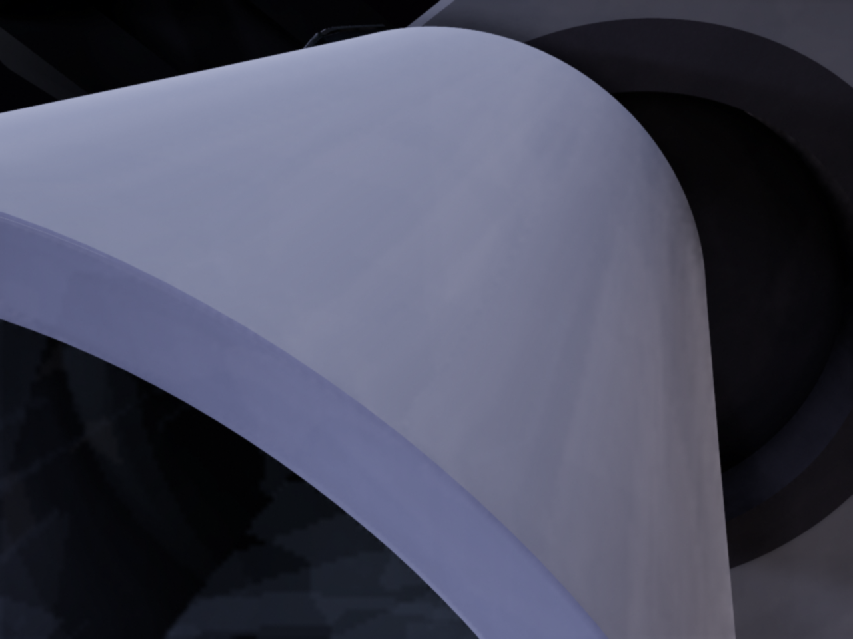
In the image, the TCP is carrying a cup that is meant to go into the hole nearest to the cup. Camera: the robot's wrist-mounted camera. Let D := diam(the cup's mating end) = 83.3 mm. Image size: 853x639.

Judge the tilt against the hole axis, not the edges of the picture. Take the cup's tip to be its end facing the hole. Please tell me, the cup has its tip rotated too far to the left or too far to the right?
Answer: Too far to the right.
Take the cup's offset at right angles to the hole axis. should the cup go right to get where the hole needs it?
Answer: yes
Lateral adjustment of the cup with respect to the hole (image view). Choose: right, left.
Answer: Right
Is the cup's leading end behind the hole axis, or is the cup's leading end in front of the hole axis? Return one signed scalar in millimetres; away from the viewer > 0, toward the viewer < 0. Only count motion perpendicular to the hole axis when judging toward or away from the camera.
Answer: -18.0
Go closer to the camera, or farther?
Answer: Farther.
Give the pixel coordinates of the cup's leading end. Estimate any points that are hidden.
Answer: (436, 296)
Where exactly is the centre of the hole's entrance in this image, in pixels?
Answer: (621, 343)
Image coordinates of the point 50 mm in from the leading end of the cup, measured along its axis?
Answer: (312, 463)
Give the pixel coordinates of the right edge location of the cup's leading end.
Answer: (705, 276)
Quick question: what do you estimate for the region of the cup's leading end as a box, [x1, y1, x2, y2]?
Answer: [207, 27, 705, 509]
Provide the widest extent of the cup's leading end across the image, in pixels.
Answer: 515 px
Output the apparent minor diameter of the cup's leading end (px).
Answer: 463 px
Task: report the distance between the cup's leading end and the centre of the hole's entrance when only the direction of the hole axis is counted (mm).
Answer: 10.7 mm
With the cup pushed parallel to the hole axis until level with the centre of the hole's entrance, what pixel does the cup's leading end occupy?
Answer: (439, 275)
